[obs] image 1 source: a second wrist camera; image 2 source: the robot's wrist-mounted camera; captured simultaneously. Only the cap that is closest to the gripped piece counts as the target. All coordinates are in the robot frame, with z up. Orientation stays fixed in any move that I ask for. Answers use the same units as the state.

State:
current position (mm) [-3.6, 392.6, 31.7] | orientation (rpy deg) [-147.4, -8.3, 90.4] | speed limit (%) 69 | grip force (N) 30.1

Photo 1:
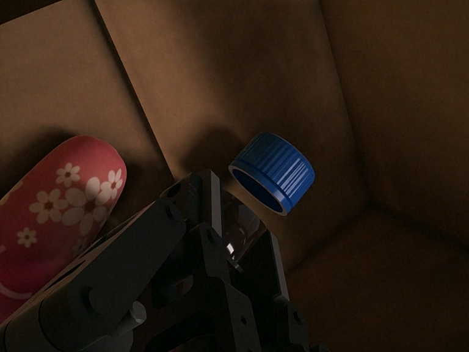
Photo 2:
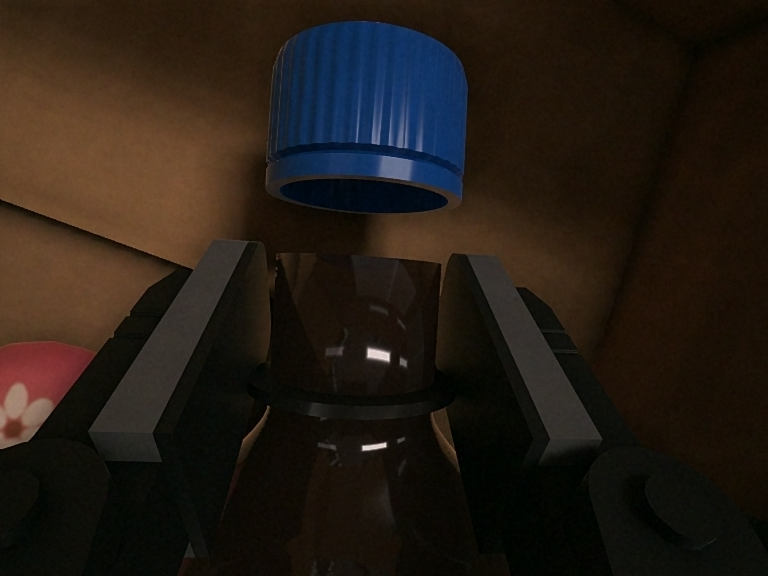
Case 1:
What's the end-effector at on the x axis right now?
-3.6 mm
